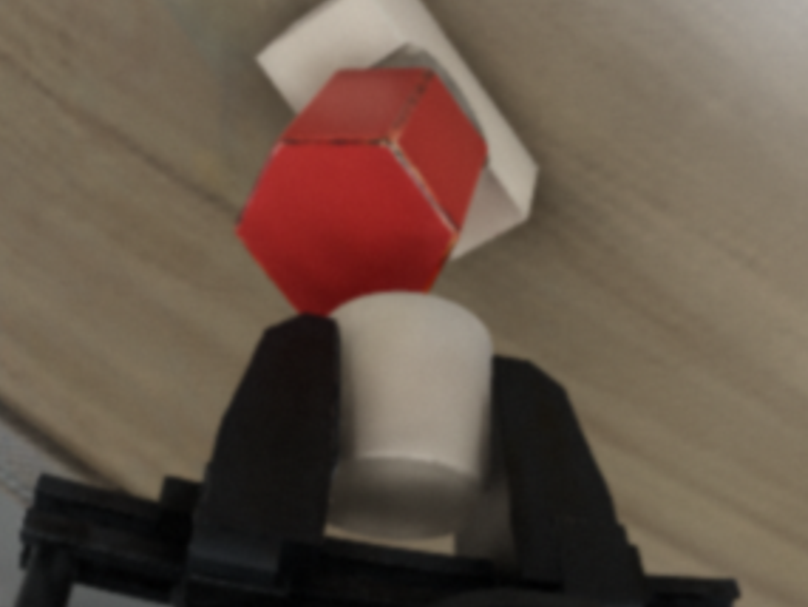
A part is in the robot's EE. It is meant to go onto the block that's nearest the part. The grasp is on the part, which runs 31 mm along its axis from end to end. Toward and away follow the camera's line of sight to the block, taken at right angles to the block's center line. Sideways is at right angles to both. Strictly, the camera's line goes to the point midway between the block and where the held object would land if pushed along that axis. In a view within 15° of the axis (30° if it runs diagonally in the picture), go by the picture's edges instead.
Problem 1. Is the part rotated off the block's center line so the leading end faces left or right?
Left
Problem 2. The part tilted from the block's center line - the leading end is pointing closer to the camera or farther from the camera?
Closer
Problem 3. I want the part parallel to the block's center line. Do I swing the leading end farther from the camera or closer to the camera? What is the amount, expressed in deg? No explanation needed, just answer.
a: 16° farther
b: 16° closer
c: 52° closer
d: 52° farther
a
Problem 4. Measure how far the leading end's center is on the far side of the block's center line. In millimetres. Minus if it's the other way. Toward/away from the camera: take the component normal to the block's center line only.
5.1
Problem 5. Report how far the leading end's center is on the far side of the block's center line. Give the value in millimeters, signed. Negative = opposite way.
5.1
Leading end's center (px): (405, 343)
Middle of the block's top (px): (341, 235)
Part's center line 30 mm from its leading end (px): (395, 498)
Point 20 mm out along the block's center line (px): (310, 290)
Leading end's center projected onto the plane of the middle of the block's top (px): (422, 297)
